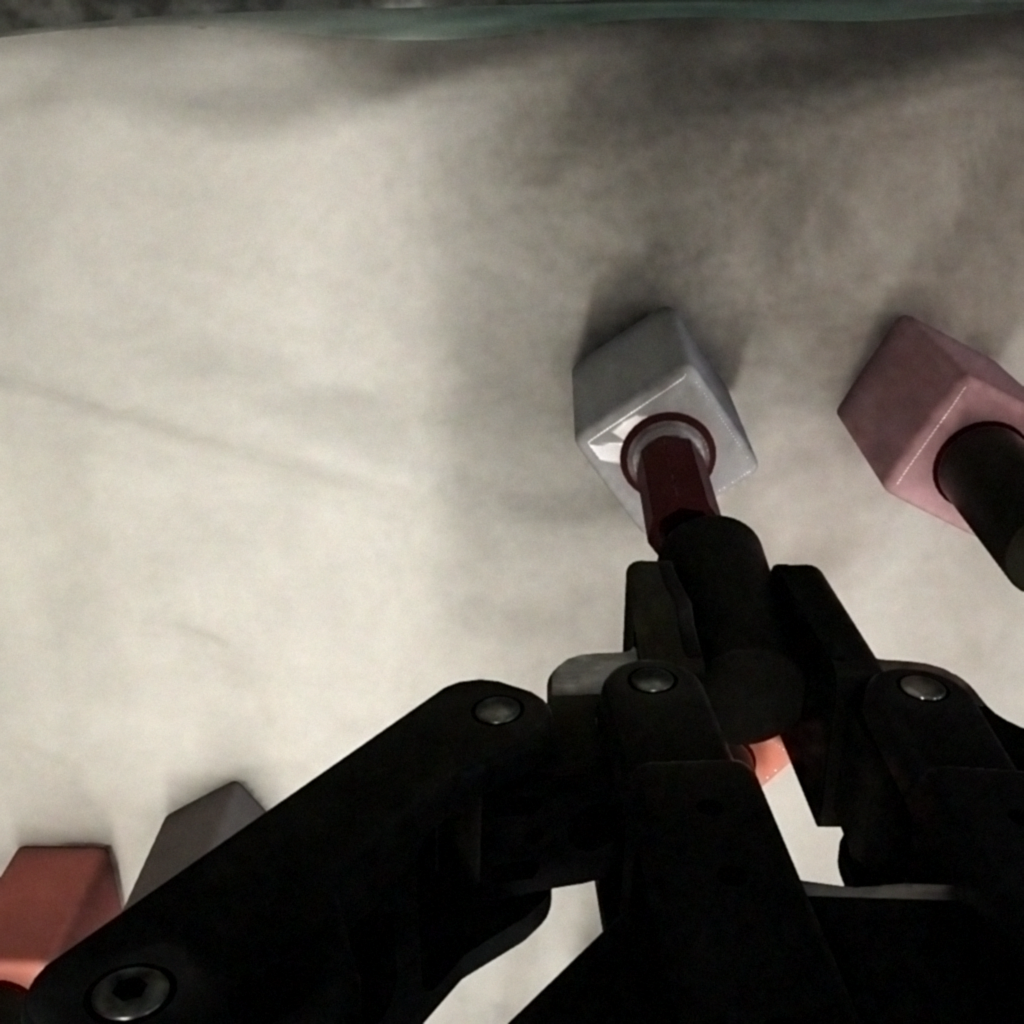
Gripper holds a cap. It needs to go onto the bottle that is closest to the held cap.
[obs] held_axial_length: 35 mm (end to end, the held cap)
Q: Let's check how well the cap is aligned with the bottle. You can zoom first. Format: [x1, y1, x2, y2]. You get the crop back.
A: [630, 420, 940, 730]
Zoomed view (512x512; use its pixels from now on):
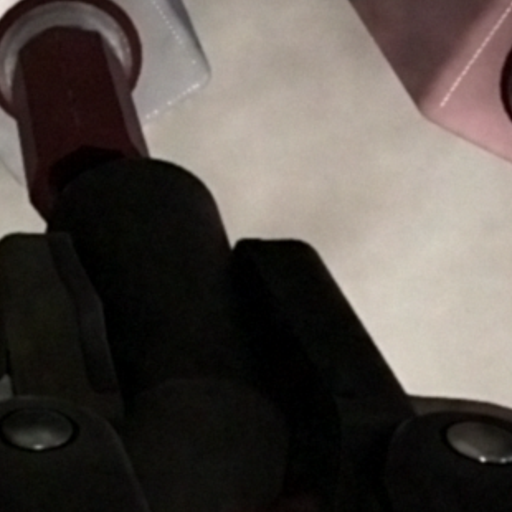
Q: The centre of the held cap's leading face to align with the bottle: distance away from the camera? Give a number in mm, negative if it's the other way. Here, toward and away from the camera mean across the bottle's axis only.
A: -2
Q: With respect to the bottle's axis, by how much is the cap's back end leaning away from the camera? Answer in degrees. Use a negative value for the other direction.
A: 3.9
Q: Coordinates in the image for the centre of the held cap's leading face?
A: (132, 230)
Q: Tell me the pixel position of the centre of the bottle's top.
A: (92, 187)
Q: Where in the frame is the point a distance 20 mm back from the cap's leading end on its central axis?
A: (163, 353)
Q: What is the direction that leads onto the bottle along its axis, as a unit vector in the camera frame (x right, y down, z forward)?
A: [0.03, -0.44, 0.90]
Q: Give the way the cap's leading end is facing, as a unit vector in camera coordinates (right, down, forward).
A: [0.02, -0.50, 0.87]
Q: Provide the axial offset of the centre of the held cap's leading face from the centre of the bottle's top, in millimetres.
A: 7
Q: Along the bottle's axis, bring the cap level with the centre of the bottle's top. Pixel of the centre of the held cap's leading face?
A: (123, 196)
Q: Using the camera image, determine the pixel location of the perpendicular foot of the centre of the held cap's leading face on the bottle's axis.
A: (100, 221)
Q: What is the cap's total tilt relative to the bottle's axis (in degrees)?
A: 3.9
